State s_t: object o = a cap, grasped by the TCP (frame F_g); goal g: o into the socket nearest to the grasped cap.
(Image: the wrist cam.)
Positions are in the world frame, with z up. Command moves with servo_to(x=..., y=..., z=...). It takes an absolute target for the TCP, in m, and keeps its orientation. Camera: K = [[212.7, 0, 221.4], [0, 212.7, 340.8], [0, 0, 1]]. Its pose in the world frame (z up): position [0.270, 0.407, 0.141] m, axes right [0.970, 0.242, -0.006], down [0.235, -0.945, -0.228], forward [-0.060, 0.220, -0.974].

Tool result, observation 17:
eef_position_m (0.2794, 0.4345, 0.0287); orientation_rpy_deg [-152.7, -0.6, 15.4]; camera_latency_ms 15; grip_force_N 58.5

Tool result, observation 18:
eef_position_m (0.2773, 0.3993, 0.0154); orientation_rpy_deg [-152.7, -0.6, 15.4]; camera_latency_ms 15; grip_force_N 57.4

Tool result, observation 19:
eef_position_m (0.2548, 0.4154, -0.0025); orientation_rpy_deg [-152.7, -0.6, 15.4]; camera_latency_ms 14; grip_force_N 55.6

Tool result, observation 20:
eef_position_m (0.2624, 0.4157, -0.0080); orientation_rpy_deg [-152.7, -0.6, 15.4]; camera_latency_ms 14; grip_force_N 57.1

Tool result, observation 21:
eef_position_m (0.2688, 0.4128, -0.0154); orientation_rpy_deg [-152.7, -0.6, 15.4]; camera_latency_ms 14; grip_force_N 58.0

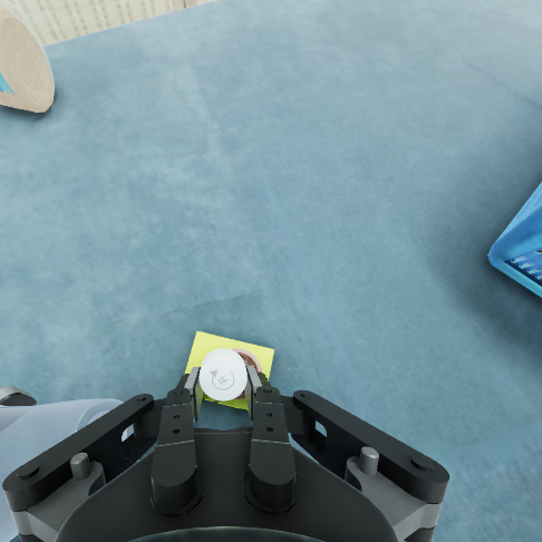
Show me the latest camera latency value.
14 ms

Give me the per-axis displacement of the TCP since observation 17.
(-0.0106, -0.0217, -0.0441)

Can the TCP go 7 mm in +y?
servo_to(x=0.2688, y=0.4198, z=-0.0154)
